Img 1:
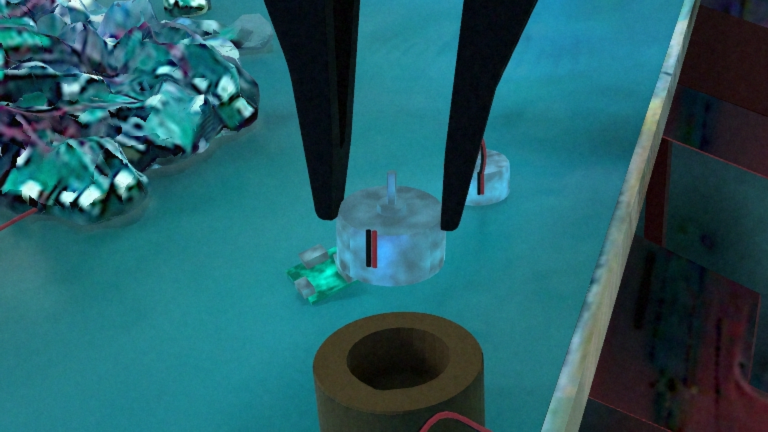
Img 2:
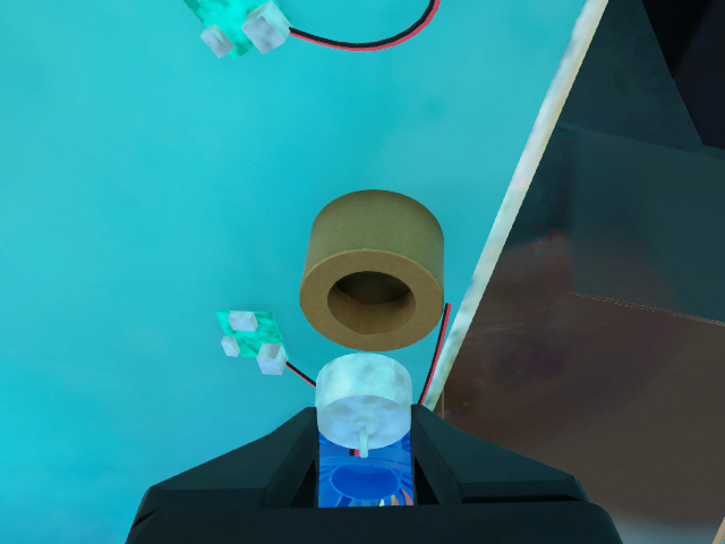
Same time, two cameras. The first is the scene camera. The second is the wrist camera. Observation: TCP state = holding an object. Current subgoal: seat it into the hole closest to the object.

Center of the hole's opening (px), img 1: [397, 357]
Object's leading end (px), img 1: [390, 256]
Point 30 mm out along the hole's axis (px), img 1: [389, 246]
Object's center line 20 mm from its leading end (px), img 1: [391, 176]
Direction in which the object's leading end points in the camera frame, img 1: [-0.01, 0.87, 0.49]
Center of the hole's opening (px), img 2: [371, 304]
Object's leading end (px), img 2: [363, 383]
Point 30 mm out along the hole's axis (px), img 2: [362, 390]
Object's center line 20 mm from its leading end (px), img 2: [363, 451]
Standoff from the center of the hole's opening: 27.6 mm
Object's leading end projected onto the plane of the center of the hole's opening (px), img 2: [371, 305]
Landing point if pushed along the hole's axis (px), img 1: [397, 358]
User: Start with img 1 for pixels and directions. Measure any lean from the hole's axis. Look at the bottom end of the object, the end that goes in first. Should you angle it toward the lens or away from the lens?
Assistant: toward
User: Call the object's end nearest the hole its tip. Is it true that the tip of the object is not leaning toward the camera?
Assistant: Yes
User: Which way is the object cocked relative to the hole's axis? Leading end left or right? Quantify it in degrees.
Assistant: Left, 4°
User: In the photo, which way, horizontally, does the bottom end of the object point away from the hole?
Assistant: Left
